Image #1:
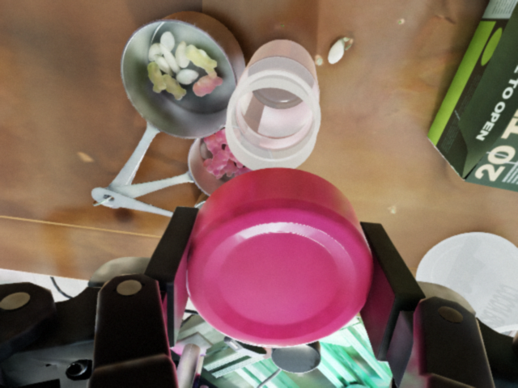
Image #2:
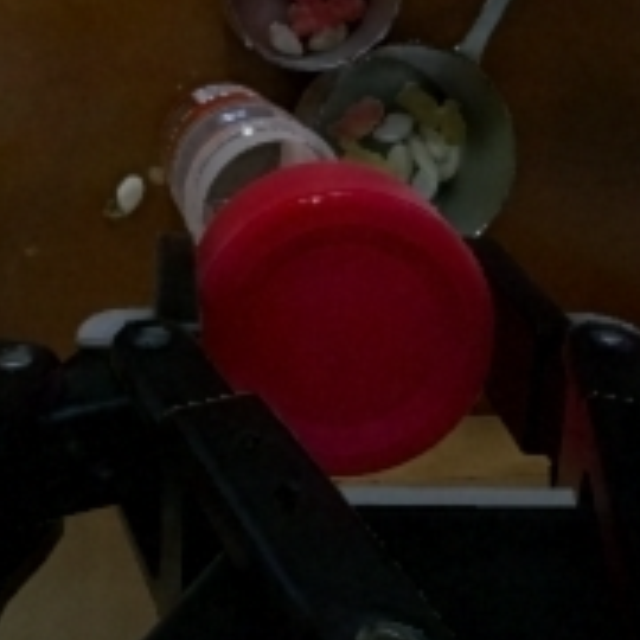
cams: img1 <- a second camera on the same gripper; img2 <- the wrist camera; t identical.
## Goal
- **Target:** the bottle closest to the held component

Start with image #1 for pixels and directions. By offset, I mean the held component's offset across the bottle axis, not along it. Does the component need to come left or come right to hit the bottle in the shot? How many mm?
Left, 8 mm

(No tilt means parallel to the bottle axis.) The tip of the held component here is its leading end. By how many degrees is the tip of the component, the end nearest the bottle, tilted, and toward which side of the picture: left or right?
5° to the left

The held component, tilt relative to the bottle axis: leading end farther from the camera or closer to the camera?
Farther

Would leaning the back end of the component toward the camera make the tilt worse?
Yes

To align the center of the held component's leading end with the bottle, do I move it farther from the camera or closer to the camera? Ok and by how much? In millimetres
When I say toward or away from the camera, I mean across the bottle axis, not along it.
Closer, 6 mm

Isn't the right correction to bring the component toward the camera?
Yes

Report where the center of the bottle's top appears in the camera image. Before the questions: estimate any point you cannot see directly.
(272, 121)

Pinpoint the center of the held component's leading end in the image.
(276, 242)

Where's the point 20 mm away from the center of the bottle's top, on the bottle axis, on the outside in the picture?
(270, 134)

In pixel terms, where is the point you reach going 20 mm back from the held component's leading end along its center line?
(279, 286)

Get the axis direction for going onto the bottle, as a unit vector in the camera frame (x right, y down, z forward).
[0.10, -0.51, 0.85]

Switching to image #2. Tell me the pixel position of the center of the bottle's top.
(268, 203)

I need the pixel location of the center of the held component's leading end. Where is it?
(325, 293)

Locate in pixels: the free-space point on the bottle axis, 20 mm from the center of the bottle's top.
(281, 220)

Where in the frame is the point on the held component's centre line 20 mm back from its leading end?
(345, 341)

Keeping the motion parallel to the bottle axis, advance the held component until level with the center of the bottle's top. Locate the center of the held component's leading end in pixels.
(243, 184)

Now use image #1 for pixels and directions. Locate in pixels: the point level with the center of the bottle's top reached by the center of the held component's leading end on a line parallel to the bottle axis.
(285, 132)

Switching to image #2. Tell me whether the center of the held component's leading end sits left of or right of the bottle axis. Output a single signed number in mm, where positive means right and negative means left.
-8

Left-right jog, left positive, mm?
-8 mm
